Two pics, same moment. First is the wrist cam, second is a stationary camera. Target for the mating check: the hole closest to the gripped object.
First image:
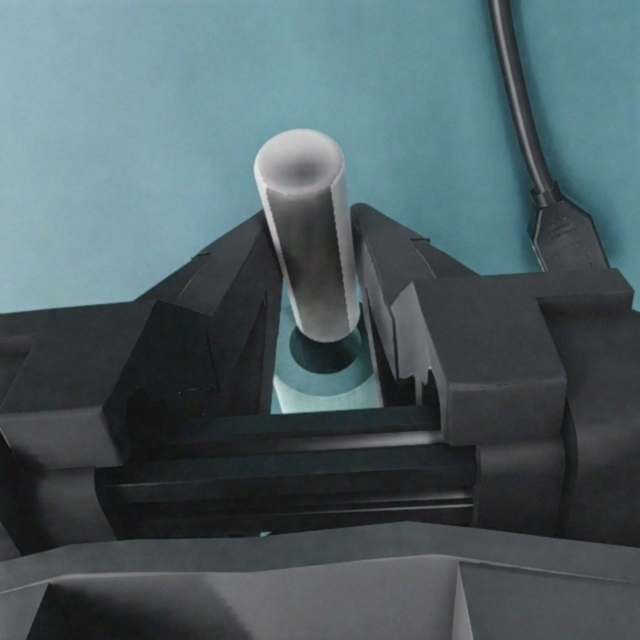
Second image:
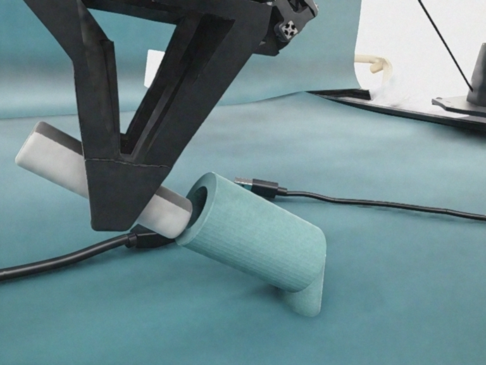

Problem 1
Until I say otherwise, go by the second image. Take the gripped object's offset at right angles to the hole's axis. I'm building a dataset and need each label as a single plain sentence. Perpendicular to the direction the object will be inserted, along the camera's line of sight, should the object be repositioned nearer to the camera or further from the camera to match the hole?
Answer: It should be repositioned nearer to the camera.

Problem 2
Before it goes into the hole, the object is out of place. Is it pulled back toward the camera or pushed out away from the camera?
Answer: Pushed out

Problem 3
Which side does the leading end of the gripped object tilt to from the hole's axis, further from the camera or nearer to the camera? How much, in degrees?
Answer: Further, 2.0 degrees

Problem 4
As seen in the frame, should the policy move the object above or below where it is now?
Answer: Above

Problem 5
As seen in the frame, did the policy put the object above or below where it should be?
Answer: Below
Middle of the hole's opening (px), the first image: (325, 342)
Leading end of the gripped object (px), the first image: (327, 316)
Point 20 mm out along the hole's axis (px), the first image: (319, 299)
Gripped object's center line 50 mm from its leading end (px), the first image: (306, 190)
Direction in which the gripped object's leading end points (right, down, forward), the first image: [0.09, 0.46, 0.88]
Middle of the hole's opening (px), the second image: (194, 207)
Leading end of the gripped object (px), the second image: (182, 220)
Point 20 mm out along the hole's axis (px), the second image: (146, 184)
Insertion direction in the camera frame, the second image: [0.80, 0.43, 0.41]
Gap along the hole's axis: 0.0013 m
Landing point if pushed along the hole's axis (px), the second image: (184, 221)
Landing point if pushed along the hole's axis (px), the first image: (328, 318)
